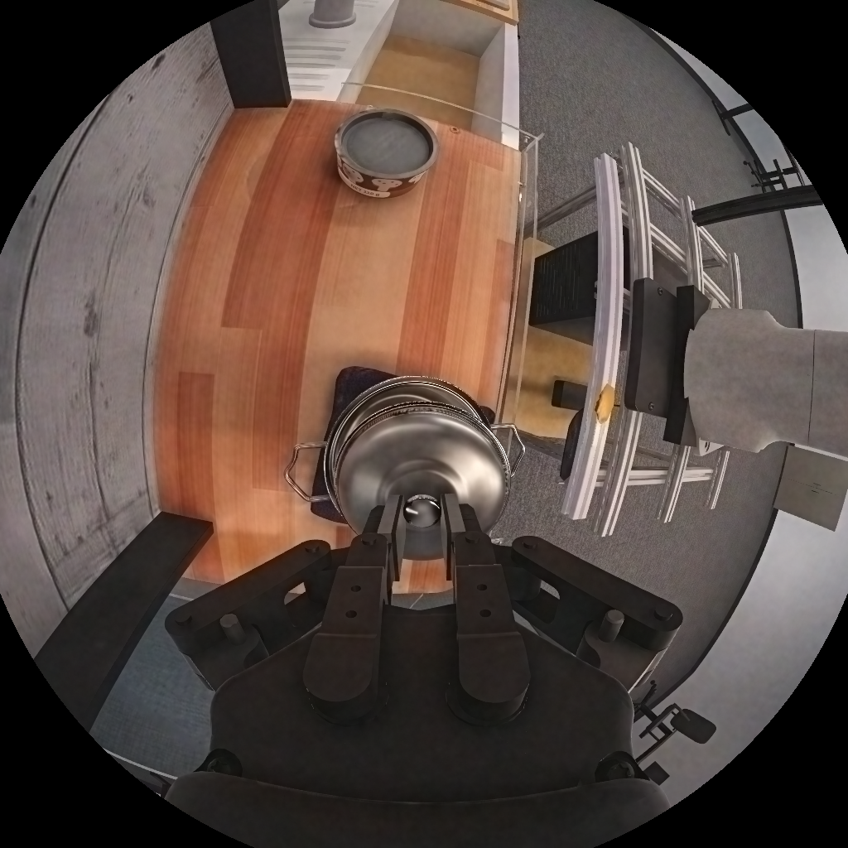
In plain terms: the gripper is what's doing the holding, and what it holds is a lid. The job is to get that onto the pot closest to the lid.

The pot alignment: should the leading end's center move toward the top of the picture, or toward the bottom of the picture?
Up
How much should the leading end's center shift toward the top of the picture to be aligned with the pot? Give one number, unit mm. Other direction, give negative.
7.1
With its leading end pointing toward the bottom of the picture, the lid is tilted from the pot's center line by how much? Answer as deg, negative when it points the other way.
-5
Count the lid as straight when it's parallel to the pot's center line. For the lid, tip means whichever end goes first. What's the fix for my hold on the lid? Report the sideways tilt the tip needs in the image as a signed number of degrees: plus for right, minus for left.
-15°
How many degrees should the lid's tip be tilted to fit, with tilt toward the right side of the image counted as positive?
-15°
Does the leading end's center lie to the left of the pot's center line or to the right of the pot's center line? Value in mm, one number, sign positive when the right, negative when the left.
-0.4
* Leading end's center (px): (422, 490)
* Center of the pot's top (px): (414, 465)
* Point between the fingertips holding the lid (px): (422, 520)
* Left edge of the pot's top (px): (326, 471)
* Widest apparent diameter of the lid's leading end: 177 px
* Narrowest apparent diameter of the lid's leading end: 158 px
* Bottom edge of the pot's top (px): (415, 540)
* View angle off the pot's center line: 22°
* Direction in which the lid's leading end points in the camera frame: [-0.01, -0.26, 0.96]
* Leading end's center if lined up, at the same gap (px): (423, 476)
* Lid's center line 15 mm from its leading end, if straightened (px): (430, 501)
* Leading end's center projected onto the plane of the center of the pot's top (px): (413, 477)
